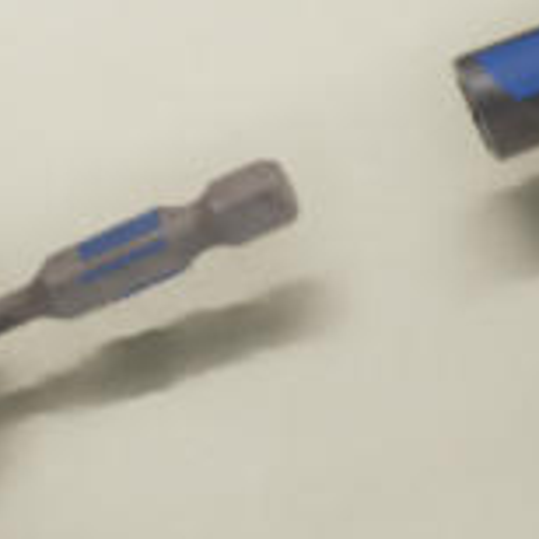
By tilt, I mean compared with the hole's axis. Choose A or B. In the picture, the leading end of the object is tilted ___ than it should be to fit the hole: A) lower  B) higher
B
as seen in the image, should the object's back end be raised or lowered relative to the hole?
it should be raised.
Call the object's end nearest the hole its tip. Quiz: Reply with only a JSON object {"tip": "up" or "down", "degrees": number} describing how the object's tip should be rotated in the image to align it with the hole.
{"tip": "down", "degrees": 3.9}
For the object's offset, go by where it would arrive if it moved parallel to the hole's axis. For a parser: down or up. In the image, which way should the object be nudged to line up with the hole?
up
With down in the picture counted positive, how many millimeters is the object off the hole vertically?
0.6 mm
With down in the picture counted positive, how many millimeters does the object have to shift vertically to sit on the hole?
-0.6 mm
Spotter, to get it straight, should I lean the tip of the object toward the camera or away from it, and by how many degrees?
Away from the camera, 4.5°
